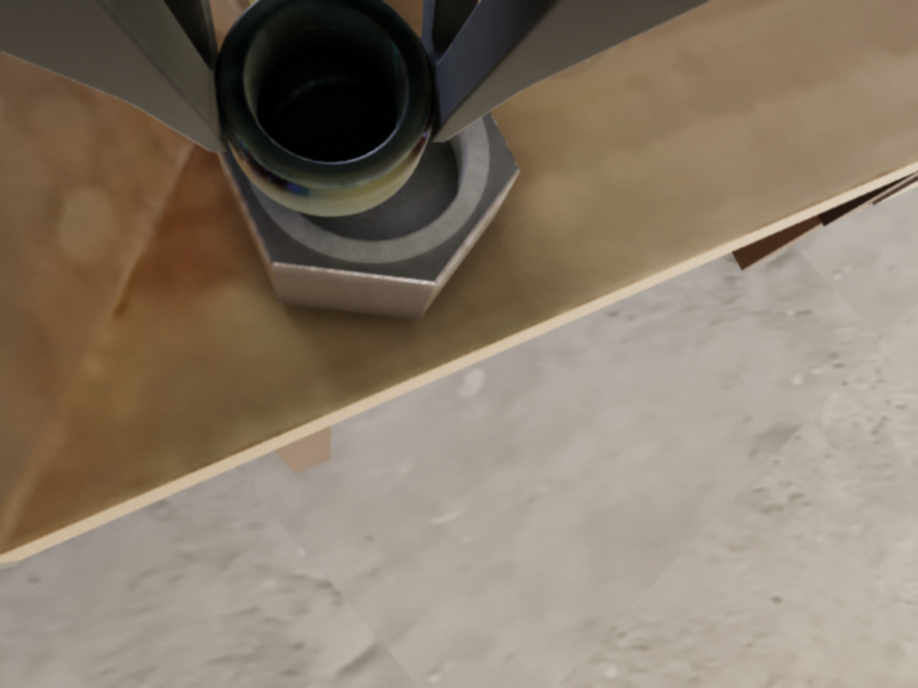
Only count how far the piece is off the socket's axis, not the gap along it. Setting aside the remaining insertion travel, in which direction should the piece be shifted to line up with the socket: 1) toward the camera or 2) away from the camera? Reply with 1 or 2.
1
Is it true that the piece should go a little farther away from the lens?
No
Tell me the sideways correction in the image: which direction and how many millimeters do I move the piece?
Right, 7.7 mm
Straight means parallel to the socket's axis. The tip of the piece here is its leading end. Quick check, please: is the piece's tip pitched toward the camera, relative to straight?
No
